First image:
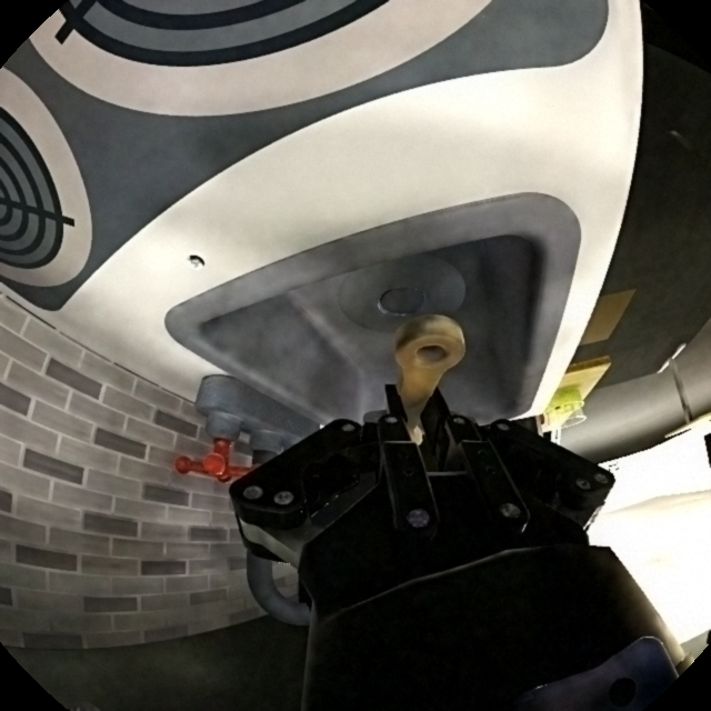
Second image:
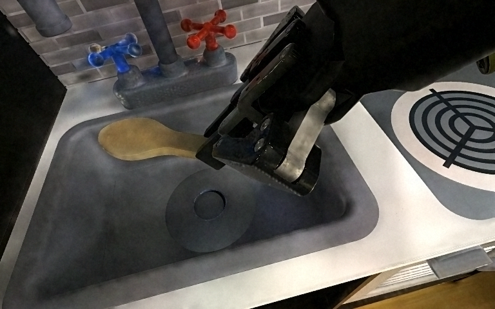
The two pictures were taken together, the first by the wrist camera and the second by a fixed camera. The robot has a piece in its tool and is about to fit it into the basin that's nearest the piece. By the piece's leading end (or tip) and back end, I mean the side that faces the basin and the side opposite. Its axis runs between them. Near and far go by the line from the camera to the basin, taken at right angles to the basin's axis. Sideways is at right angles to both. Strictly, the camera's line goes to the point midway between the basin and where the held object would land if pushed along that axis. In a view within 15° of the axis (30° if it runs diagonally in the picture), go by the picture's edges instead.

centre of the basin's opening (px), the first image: [406, 388]
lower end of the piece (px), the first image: [408, 405]
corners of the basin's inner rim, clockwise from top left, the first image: [183, 330], [548, 226], [515, 414], [359, 437]
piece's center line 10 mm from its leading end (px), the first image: [409, 420]
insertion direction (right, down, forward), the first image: [0.00, -0.88, 0.47]
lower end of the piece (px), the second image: [193, 153]
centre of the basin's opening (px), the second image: [187, 164]
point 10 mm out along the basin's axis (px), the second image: [183, 157]
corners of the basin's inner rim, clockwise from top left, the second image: [74, 132], [287, 79], [362, 214], [20, 306]
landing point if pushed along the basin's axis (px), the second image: [198, 163]
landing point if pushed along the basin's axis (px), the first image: [406, 382]

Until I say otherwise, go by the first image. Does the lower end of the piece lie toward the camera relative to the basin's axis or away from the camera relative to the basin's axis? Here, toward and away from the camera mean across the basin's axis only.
toward

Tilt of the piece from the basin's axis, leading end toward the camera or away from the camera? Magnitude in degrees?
away, 8°

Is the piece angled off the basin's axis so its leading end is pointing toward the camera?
no

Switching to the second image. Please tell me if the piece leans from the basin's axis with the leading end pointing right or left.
left

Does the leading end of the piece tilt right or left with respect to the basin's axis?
left
